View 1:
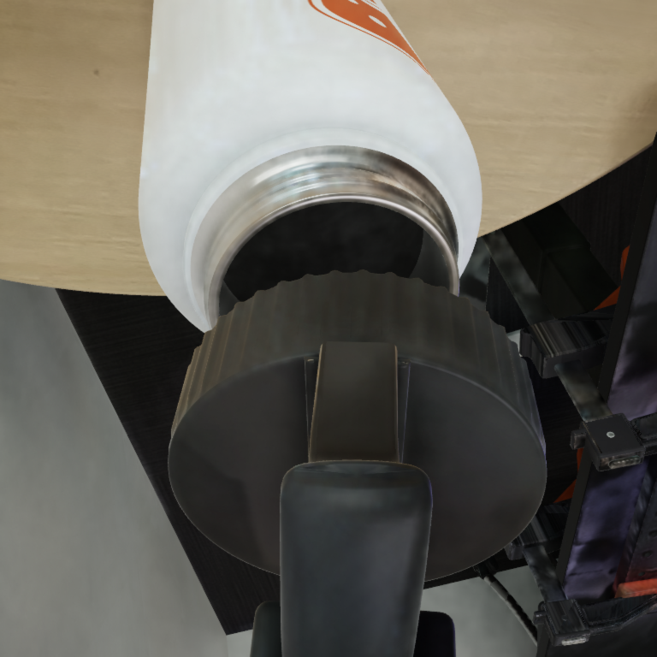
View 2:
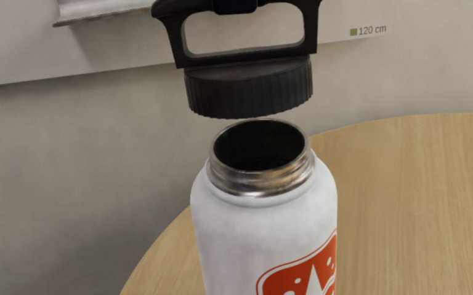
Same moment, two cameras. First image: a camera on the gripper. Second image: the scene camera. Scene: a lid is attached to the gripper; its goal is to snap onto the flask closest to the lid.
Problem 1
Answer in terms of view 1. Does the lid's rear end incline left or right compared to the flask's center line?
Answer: left
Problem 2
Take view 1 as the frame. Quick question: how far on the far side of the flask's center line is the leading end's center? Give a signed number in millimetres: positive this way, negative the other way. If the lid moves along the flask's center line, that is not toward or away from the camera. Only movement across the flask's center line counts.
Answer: 2.1
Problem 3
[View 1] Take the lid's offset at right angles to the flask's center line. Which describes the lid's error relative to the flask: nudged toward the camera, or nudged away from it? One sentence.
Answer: It's nudged away from the camera.
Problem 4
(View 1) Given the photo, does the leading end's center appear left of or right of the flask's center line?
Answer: left
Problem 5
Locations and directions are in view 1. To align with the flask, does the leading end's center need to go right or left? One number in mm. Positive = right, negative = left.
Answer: 1.0
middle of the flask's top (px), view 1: (336,306)
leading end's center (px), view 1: (357,405)
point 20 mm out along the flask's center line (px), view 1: (351,364)
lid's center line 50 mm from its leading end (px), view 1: (350,646)
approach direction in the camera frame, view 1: [-0.15, -0.62, 0.77]
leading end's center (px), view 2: (250,97)
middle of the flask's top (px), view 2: (258,142)
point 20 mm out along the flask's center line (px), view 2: (256,113)
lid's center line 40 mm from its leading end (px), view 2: (242,24)
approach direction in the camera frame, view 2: [0.09, 0.82, 0.56]
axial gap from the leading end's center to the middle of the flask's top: 29.9 mm
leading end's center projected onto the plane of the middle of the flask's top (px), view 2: (254,142)
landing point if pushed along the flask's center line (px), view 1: (334,314)
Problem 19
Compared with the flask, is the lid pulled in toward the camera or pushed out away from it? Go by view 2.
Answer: Pushed out
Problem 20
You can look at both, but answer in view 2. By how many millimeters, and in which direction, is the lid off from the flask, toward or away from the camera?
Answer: 0.7 mm away from the camera
